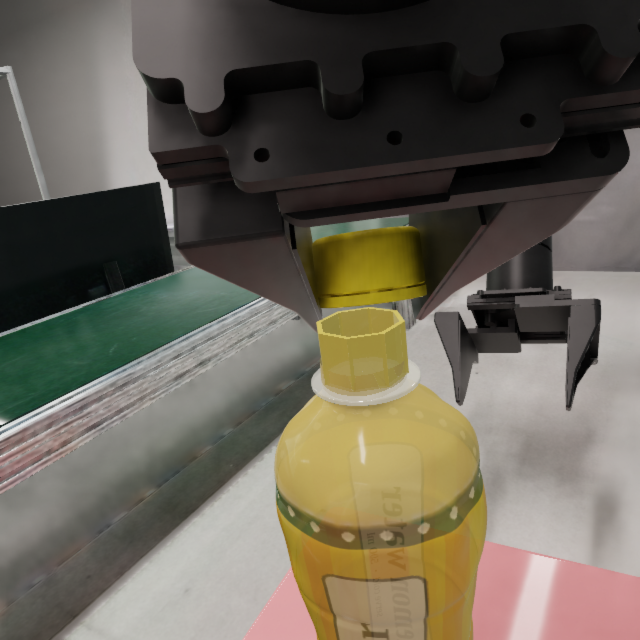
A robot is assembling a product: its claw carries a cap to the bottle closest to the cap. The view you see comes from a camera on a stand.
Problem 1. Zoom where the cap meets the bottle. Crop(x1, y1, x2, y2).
crop(290, 140, 510, 360)
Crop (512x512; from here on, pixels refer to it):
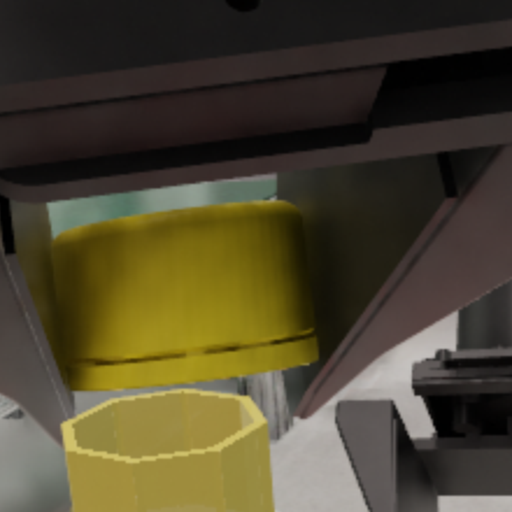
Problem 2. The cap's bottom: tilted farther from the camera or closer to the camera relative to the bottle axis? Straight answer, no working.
Closer
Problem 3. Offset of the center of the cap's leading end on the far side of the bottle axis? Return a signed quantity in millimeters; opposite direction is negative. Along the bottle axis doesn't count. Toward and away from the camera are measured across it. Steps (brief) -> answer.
Bottom at (191, 374), bottle at (161, 422)
Gap along the axis ≈ 4.5 mm
Pushed straight on, it lands at (194, 407)
Its miss has a component of 11.6 px farther from the camera
Scale that way ≈ 2.6 px/mm
Offset = 11.6 / 2.6 = 4.5 mm
=> 4.5
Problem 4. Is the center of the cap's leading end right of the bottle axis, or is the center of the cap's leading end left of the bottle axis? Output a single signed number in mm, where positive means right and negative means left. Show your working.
Bottom at (191, 374), bottle at (161, 422)
Gap along the axis ≈ 4.5 mm
Pushed straight on, it lands at (194, 407)
Its miss has a component of 35.2 px right
Scale that way ≈ 7.96 px/mm
Offset = 35.2 / 7.96 = 4.4 mm
=> 4.4
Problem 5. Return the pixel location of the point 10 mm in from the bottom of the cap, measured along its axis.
(182, 295)
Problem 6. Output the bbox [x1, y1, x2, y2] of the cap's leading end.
[67, 357, 319, 391]
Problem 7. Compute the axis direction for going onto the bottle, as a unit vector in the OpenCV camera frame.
[0.13, 0.94, 0.32]
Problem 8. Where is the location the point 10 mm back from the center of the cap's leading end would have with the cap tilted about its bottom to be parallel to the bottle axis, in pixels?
(183, 297)
